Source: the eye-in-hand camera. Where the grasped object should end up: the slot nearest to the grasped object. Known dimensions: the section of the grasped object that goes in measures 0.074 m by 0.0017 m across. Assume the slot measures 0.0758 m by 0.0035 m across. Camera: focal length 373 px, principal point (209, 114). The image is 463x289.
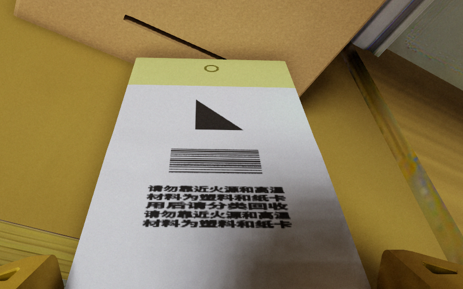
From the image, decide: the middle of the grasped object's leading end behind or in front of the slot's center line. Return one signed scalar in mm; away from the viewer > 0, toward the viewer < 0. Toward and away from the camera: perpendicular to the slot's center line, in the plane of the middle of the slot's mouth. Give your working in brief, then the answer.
Leading end at (211, 59), slot at (195, 48)
Gap along the axis ≈ 6.4 mm
Pushed straight in, it lands at (210, 52)
Its miss has a component of 4.1 px away from the viewer
Scale that way ≈ 1.68 px/mm
Offset = 4.1 / 1.68 = 2.4 mm
=> 2.4
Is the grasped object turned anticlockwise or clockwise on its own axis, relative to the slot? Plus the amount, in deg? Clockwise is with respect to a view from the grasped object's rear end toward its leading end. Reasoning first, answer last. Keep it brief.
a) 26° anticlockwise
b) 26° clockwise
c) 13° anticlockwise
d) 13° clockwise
Across its leading end, its midline runs from (141, 58) to (279, 61)
Matched to the slot, that would run from (146, 29) to (268, 86)
So it's rolled about 26° anticlockwise
=> a
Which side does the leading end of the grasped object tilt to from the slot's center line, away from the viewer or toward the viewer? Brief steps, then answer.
If it were straight, the grasped object would be seen about 34° from end-on
It's seen about 28° from end-on
Its rear end leans 34 - 28 = 6° toward the viewer, so its leading end points away from the viewer
=> away
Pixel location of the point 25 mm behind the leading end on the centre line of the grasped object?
(212, 86)
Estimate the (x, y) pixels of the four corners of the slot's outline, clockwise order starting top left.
(125, 14), (260, 74), (256, 78), (122, 20)
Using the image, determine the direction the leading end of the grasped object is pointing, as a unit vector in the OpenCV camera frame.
[-0.01, -0.60, 0.80]
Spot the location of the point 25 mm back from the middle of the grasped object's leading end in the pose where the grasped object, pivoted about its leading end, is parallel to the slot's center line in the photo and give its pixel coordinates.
(212, 91)
